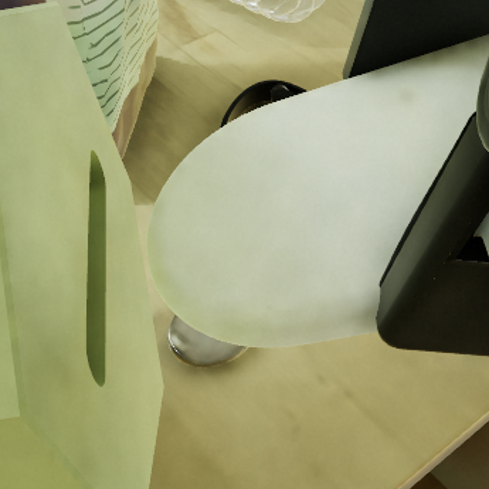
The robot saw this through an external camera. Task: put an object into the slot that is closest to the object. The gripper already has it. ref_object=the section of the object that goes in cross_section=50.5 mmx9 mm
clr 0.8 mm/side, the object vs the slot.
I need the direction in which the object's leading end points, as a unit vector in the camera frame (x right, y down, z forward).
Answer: [-0.87, 0.23, 0.44]

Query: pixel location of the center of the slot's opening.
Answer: (97,255)

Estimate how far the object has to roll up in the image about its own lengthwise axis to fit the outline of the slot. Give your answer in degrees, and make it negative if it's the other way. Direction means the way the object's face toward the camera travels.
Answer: -1

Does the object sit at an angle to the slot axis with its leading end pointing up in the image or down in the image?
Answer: Down

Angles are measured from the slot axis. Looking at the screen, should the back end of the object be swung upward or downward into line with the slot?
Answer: downward

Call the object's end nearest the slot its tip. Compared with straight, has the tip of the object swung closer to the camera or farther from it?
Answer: farther

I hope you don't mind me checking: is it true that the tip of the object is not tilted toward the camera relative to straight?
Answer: Yes

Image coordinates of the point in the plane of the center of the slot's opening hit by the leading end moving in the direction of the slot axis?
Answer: (98,255)

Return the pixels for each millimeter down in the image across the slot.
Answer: 5.5

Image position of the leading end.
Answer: (149,245)

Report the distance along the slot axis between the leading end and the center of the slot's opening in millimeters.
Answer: 9.7 mm

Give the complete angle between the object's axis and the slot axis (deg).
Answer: 13 deg
